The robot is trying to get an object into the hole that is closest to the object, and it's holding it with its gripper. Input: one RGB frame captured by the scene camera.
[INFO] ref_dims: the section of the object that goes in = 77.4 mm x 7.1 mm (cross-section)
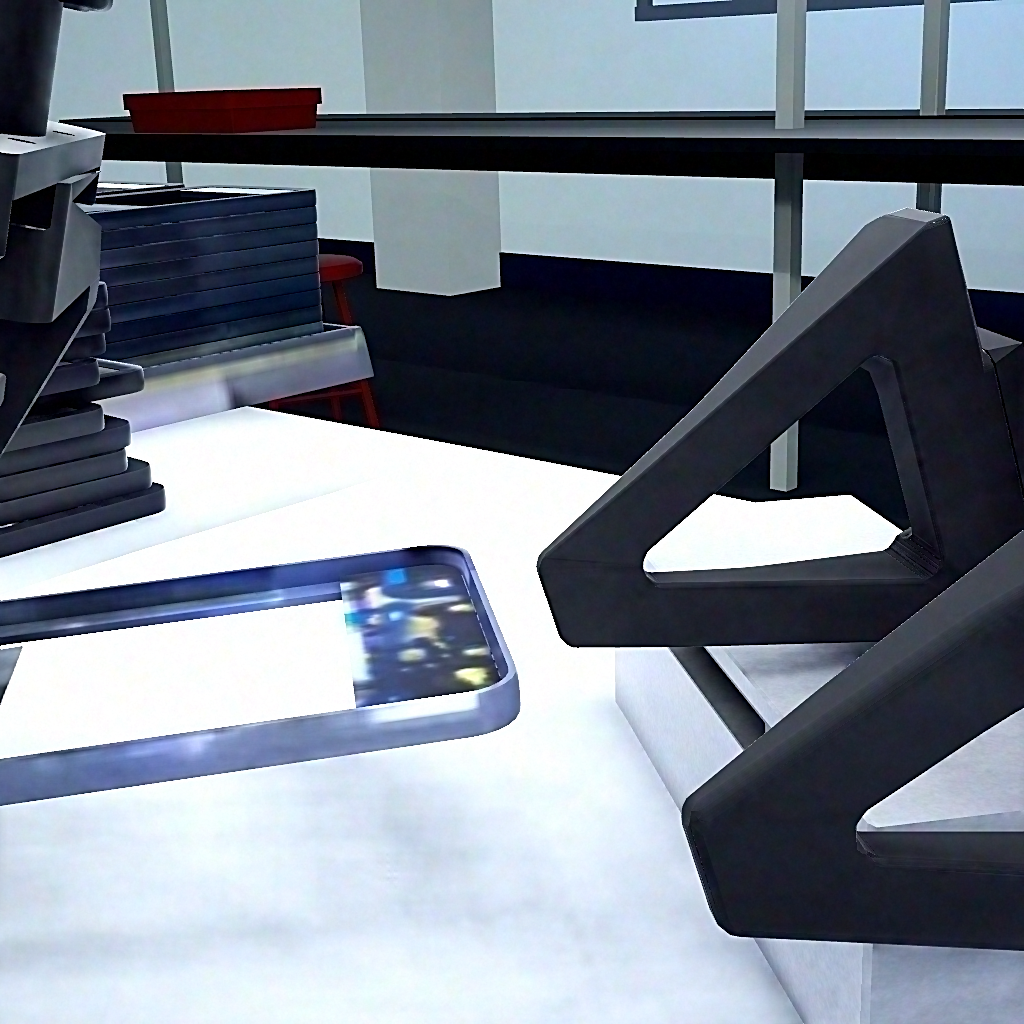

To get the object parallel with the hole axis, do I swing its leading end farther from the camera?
yes

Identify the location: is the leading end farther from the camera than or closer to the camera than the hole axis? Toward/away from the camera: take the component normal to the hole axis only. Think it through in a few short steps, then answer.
Leading end at (493, 621), hole at (690, 653)
Gap along the axis ≈ 32.3 mm
Pushed straight in, it lands at (672, 605)
Its miss has a component of 12.4 px farther from the camera
Scale that way ≈ 1.46 px/mm
Offset = 12.4 / 1.46 = 8.5 mm
Final answer: farther

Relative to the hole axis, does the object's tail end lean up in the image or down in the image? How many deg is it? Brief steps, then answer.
Leading end at (493, 621)
50 mm back along its center line: (205, 662)
If it were straight, that would be at (203, 648)
The difference has a component of 14.0 px down in the image
At about 5.89 px/mm, that's 14.0 / 5.89 = 2.4 mm
Its tail end leans asin(2.4 / 50) = 3° that way, so its leading end points up in the image
Final answer: down, 3°

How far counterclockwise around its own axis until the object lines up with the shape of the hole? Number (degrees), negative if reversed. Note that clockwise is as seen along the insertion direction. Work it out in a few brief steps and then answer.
Across its leading end, its midline runs from (491, 603) to (495, 639)
Matched to the hole, that would run from (491, 603) to (495, 639)
So it's rolled about 0°
Final answer: 0
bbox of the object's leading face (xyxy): [468, 545, 526, 718]
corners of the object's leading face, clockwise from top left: (468, 545), (522, 676), (526, 718), (471, 578)
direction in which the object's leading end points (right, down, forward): [0.98, -0.13, 0.12]
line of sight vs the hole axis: 75°
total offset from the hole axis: 12.1 mm
